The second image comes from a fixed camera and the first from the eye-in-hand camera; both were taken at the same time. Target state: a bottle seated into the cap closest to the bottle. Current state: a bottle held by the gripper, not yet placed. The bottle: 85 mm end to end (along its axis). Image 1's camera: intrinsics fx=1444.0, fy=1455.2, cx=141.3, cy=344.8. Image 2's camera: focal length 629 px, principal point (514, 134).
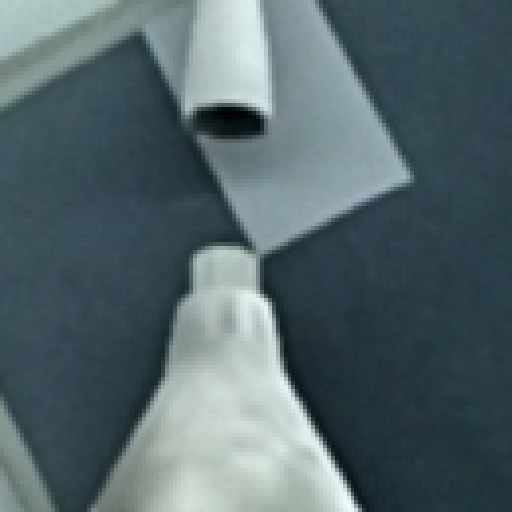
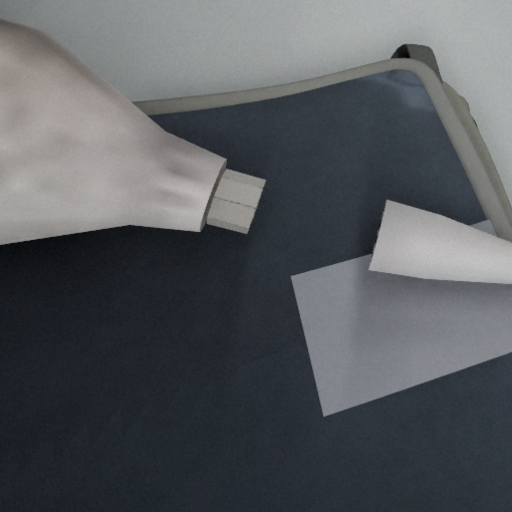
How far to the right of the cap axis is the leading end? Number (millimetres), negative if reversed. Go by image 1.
-0.2
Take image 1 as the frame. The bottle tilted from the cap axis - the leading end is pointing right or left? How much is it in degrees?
0.5° left
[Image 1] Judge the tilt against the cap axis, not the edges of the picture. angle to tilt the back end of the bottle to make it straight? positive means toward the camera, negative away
-8.3°
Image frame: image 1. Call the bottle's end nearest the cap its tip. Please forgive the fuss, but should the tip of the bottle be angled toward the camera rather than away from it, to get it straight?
Yes
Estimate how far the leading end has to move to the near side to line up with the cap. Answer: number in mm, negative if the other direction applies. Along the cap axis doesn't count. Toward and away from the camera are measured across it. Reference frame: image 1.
0.1
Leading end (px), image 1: (224, 262)
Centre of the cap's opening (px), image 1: (227, 123)
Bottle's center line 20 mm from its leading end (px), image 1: (224, 369)
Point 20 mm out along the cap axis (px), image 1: (226, 229)
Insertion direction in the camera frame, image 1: [0.03, -0.96, 0.29]
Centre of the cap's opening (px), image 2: (377, 234)
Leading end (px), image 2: (256, 206)
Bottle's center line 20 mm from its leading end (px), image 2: (155, 179)
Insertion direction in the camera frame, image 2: [0.95, 0.25, 0.19]
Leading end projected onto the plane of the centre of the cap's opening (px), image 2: (377, 233)
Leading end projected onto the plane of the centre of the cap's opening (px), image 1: (226, 123)
